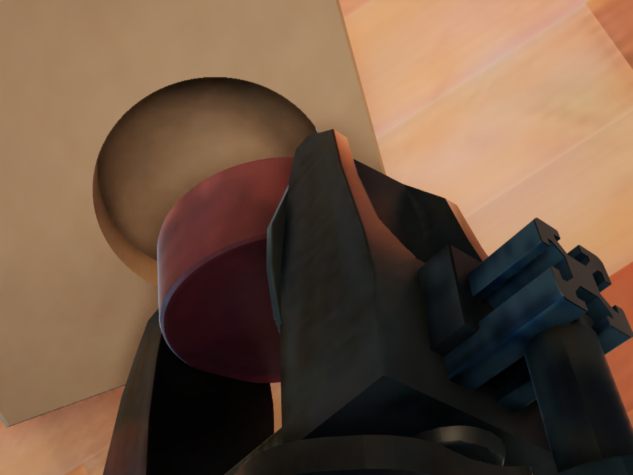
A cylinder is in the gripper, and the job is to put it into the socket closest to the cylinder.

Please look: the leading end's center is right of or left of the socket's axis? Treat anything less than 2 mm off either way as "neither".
Right

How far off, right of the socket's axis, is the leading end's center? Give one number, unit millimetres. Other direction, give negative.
8.3

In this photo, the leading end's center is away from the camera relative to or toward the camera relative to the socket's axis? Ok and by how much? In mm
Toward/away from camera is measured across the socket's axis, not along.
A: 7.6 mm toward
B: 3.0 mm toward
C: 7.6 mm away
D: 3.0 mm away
C

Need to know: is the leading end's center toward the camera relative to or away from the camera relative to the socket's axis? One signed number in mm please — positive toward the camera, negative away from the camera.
-7.6

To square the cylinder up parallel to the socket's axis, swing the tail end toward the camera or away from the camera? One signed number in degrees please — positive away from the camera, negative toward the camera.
-21

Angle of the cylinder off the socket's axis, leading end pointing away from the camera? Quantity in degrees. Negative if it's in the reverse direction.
-21

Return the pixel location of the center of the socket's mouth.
[217, 195]

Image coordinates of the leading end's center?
[275, 241]

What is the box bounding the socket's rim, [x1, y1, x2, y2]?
[92, 77, 333, 298]

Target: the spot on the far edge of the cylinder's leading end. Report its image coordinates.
[291, 308]

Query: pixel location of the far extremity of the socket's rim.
[241, 294]

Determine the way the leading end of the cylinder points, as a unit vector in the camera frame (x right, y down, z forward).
[-0.17, -0.74, 0.66]

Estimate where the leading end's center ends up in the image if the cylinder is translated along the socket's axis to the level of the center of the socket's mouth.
[270, 222]

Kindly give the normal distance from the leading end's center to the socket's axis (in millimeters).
11.2 mm
